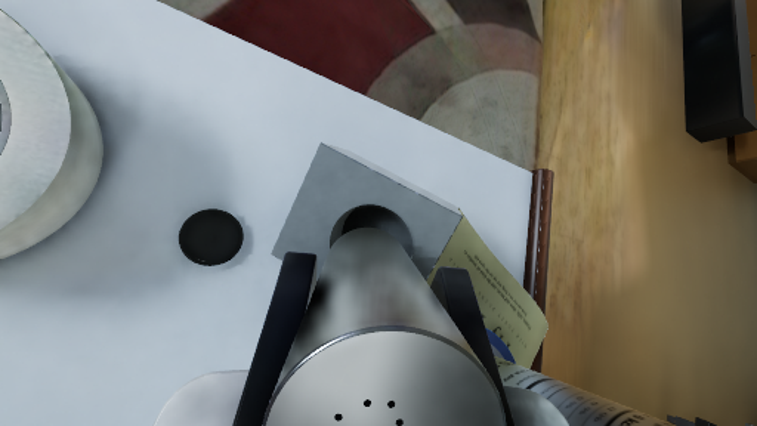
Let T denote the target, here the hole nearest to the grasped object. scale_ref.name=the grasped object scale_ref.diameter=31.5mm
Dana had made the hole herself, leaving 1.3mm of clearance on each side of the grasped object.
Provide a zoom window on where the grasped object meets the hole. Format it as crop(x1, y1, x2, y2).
crop(80, 40, 440, 400)
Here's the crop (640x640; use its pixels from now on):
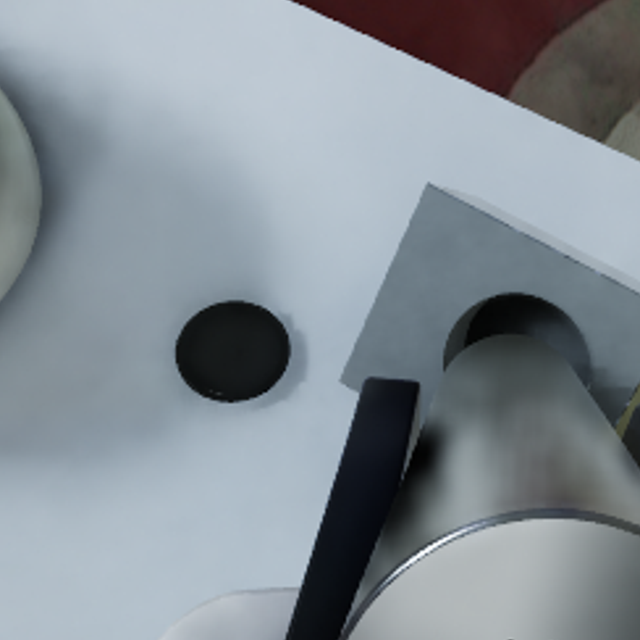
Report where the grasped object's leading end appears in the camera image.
x=509, y=407
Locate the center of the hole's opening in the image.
x=515, y=368
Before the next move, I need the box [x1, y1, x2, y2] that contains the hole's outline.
[443, 293, 591, 441]
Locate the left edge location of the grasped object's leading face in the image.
x=435, y=408
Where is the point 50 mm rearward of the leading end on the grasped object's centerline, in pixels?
x=522, y=526
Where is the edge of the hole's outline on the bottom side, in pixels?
x=515, y=441
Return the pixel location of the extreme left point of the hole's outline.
x=442, y=365
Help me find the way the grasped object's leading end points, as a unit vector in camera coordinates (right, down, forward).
[-0.07, -0.11, 0.99]
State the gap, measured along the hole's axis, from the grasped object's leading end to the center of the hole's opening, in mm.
7.4 mm
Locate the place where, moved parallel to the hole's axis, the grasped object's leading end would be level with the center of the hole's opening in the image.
x=516, y=397
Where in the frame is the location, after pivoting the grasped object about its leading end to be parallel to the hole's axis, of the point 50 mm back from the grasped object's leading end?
x=423, y=529
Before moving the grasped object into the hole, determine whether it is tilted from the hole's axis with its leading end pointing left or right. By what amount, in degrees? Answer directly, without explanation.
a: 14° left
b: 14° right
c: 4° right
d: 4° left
a
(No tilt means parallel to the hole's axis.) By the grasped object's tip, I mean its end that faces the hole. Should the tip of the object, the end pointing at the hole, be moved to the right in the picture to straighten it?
Yes
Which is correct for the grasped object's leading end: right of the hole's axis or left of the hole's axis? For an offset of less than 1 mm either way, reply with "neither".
neither
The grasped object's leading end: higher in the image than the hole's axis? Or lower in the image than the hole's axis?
Lower
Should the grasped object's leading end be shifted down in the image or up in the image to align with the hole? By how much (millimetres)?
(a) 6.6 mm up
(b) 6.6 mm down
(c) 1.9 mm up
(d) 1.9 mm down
a
